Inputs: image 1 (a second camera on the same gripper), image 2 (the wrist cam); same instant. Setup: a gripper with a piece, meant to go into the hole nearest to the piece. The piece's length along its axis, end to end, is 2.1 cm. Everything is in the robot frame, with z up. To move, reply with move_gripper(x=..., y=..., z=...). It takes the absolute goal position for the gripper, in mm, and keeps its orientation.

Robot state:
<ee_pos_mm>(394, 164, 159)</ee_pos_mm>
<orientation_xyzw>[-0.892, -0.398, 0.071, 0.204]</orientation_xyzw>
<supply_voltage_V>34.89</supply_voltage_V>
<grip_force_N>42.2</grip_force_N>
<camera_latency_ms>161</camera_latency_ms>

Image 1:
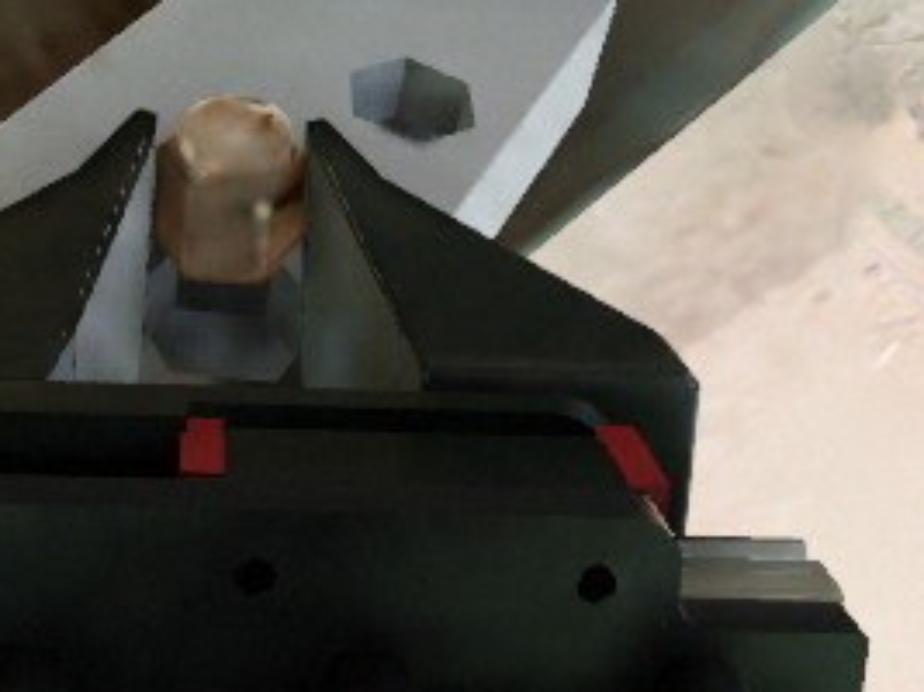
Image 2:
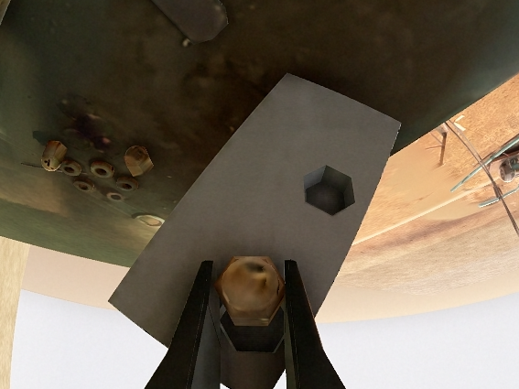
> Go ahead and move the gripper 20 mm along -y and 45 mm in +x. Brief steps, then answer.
Now at (394, 164, 159)
Move by (45, -20, 0)
x: 394 + 45 = 439
y: 164 - 20 = 144
z: 159 + 0 = 159
Answer: move_gripper(x=439, y=144, z=159)
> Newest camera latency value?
161 ms
